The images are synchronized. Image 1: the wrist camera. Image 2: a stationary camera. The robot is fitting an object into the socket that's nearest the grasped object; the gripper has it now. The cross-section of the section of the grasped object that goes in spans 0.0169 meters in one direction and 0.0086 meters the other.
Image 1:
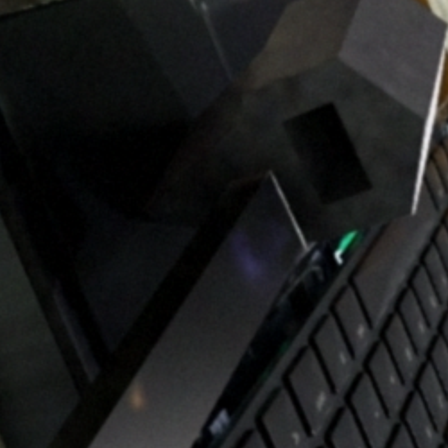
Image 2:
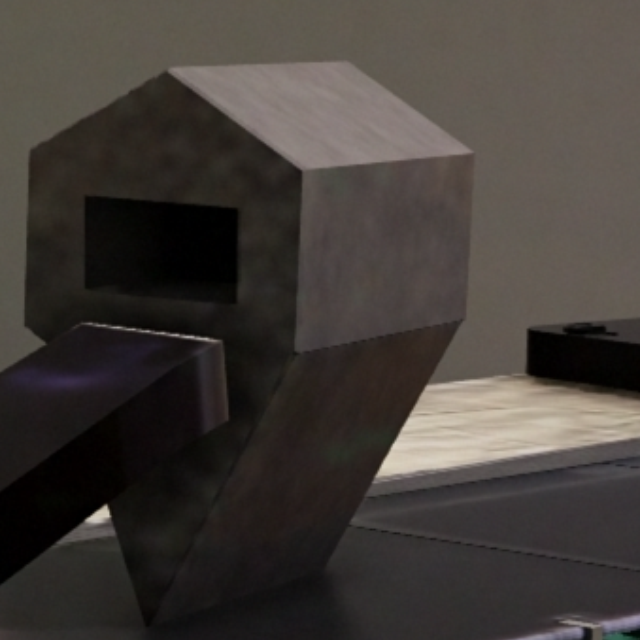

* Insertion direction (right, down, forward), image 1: [0.28, -0.51, 0.82]
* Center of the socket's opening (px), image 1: [327, 155]
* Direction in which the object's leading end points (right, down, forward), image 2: [0.42, -0.33, 0.85]
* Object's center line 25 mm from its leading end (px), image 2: [44, 442]
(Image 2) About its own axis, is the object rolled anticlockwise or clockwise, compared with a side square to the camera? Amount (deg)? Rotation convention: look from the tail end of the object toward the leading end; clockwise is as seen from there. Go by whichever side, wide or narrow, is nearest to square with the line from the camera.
Clockwise, 35.1°
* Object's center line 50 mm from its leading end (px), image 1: [153, 402]
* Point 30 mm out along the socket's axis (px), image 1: [296, 241]
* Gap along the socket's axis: 7 mm
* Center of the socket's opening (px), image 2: [160, 249]
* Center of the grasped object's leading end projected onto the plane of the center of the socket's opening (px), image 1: [278, 193]
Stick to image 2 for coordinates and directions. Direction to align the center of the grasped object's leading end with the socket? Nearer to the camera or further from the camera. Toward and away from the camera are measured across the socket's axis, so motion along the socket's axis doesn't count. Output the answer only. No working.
Further
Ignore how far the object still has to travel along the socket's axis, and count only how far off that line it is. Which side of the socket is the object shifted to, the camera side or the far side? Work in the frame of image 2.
The camera side, 1 mm.
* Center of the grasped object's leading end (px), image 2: [156, 369]
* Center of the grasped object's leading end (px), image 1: [270, 213]
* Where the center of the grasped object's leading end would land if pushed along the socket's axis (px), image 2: [189, 362]
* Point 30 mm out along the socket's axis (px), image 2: [17, 268]
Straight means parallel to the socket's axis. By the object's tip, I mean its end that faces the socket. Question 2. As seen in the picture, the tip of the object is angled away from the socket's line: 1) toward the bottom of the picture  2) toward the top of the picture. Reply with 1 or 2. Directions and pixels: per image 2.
2
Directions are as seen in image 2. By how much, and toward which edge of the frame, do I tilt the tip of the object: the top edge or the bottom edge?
11.2° toward the bottom edge
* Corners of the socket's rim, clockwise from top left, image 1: [279, 120], [331, 101], [374, 189], [322, 206]
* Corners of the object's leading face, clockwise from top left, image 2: [81, 322], [230, 337], [232, 416], [85, 400]
